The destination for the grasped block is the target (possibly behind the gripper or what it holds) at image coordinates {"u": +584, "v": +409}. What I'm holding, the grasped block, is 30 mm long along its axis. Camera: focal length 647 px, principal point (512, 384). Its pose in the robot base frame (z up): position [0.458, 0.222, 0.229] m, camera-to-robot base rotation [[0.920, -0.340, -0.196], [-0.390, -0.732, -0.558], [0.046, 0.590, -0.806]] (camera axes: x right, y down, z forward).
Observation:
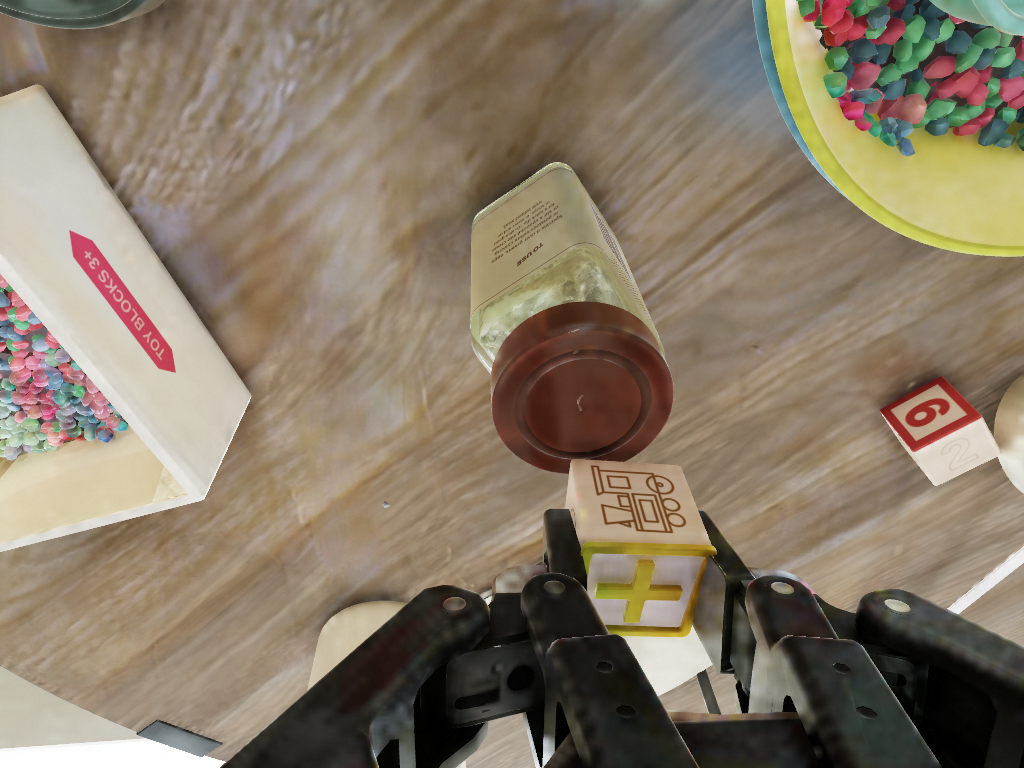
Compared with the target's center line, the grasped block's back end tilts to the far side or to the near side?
near side
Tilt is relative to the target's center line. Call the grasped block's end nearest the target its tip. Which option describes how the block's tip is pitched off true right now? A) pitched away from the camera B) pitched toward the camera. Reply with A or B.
A
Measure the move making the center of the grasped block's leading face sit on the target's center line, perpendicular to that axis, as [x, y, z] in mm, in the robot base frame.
[1.6, 30.2, 0.0]
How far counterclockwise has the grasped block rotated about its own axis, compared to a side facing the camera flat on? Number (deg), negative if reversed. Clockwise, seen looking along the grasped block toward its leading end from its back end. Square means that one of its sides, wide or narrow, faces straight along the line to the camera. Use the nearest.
-17
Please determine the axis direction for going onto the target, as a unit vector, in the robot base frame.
[0.00, 0.00, -1.00]
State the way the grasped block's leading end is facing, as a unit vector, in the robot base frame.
[0.00, -0.10, -1.00]
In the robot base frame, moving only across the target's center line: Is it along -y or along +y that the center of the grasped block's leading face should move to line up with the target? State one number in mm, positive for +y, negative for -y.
30.2
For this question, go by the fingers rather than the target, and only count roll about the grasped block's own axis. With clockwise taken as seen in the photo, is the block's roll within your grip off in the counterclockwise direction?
No
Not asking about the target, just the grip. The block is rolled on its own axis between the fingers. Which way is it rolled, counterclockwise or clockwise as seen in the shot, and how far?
Clockwise, 2°
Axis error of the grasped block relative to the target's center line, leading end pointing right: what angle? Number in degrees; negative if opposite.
1
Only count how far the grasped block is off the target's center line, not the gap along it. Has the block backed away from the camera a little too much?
Yes
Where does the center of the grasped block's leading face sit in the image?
(618, 504)
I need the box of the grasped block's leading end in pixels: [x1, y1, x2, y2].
[560, 457, 681, 547]
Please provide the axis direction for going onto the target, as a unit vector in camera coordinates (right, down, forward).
[-0.05, -0.59, 0.81]
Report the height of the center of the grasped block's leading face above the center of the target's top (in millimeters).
4.7
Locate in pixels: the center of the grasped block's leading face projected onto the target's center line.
(586, 421)
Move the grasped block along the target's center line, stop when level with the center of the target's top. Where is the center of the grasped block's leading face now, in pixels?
(615, 491)
